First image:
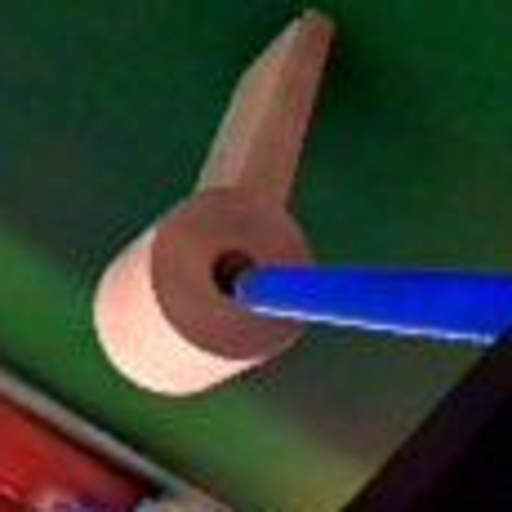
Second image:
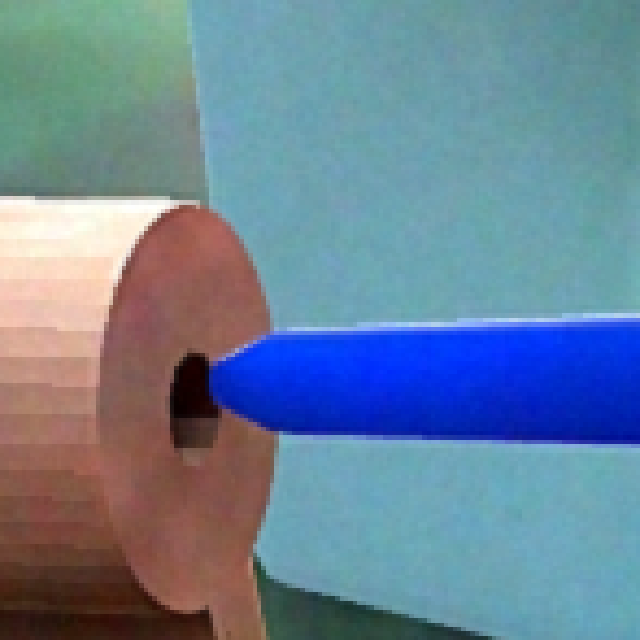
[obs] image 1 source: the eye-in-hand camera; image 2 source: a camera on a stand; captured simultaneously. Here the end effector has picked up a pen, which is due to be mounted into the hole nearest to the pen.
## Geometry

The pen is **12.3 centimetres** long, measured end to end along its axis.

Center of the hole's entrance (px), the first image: [235, 273]
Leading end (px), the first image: [243, 286]
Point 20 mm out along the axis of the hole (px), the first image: [285, 239]
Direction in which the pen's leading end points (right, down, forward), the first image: [-0.58, -0.07, 0.81]
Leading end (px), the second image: [225, 382]
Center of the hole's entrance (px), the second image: [194, 409]
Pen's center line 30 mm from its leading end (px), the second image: [611, 380]
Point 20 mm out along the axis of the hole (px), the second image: [487, 416]
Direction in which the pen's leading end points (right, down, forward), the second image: [-0.86, -0.03, 0.50]
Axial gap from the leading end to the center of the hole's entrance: 3.1 mm
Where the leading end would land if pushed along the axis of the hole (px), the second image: [180, 381]
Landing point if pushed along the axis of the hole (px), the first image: [236, 291]
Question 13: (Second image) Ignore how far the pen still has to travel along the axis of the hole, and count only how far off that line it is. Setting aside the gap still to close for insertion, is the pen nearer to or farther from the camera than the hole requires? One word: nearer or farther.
nearer
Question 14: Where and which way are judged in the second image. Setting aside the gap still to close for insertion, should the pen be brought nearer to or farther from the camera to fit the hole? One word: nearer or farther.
farther
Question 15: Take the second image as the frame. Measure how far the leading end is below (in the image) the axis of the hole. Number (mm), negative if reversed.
-1.7
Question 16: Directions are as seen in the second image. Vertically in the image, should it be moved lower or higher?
Lower
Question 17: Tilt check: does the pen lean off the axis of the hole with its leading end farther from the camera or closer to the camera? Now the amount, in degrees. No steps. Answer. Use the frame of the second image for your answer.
Farther, 18°
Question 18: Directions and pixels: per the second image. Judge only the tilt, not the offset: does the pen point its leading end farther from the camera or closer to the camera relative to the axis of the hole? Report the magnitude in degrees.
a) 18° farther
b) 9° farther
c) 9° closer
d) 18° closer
a
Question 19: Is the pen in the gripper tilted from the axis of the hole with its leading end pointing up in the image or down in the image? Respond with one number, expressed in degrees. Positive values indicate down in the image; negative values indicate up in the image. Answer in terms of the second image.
+1
